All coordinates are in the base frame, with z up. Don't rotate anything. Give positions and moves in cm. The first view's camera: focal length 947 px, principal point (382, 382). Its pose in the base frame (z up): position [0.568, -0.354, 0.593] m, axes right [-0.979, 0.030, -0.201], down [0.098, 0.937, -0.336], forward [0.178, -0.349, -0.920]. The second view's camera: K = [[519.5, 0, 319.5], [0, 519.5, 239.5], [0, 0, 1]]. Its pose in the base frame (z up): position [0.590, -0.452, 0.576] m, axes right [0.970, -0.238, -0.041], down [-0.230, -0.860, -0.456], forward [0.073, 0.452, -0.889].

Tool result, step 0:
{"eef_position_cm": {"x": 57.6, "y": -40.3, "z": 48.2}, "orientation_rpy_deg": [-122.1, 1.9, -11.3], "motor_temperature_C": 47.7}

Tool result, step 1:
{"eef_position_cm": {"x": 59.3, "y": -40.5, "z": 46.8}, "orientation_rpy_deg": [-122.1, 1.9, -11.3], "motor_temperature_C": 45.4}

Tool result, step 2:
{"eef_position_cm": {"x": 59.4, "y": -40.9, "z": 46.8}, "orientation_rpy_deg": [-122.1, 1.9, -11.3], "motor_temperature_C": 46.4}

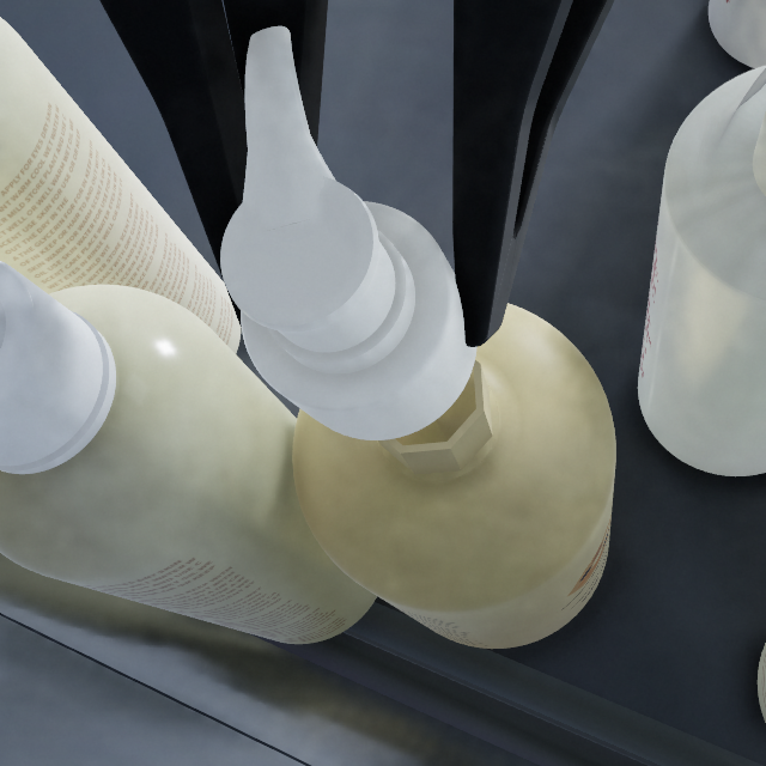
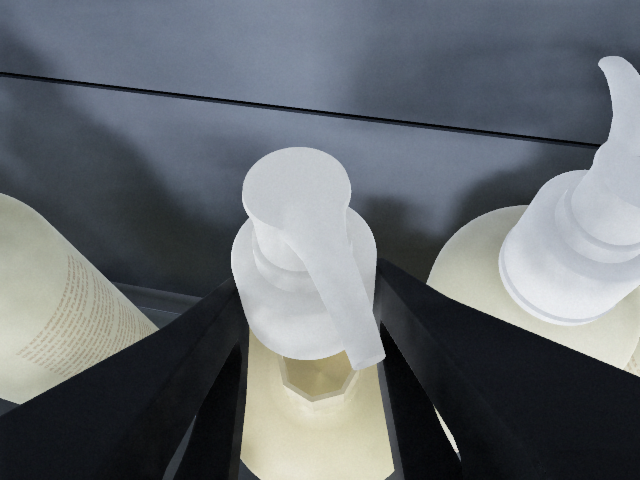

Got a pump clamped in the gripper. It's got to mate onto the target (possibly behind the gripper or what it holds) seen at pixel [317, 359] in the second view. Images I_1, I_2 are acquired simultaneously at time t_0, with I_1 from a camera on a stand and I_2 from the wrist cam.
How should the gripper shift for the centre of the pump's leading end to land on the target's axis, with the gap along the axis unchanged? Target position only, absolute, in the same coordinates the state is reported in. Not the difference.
{"x": 59.3, "y": -41.4, "z": 46.8}
